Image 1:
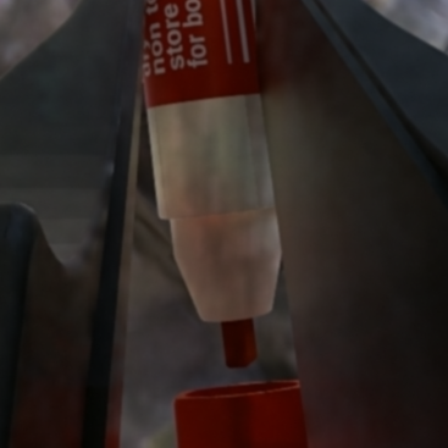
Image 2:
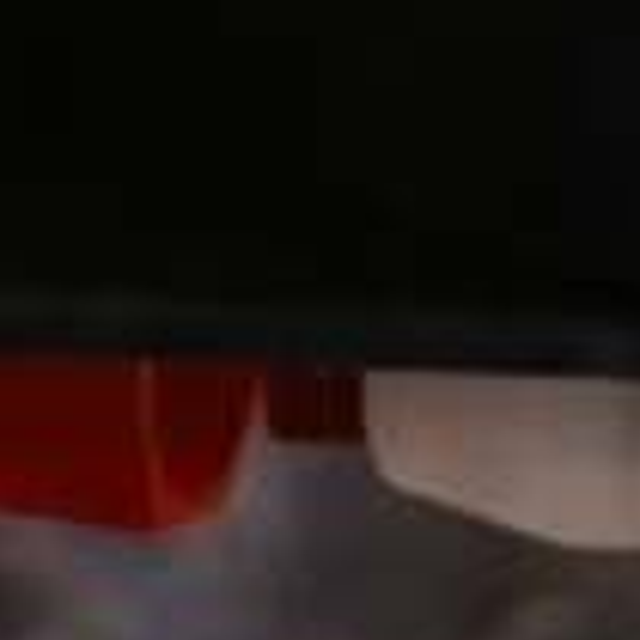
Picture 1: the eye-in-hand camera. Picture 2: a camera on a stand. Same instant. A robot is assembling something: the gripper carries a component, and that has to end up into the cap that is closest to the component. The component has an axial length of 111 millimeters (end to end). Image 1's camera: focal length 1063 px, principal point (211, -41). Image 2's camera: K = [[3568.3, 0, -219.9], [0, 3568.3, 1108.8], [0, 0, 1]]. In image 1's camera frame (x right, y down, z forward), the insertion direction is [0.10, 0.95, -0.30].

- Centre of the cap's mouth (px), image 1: (242, 389)
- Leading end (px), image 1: (242, 364)
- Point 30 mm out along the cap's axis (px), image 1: (218, 146)
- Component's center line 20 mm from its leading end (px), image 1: (222, 202)
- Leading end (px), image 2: (271, 381)
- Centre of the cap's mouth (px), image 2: (210, 341)
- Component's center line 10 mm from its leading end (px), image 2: (487, 380)
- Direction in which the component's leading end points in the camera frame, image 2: [-0.86, -0.09, 0.49]
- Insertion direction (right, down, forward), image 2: [-0.89, -0.19, 0.41]
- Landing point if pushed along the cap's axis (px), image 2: (212, 374)
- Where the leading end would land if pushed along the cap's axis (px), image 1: (244, 388)

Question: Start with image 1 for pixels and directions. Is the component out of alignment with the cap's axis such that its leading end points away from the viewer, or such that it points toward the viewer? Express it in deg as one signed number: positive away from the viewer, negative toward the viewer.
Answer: 7

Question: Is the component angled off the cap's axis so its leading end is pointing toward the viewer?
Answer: No

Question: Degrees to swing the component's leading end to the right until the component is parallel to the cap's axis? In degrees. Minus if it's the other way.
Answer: -1

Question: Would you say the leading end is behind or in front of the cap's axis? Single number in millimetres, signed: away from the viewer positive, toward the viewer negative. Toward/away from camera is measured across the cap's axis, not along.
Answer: 1.6
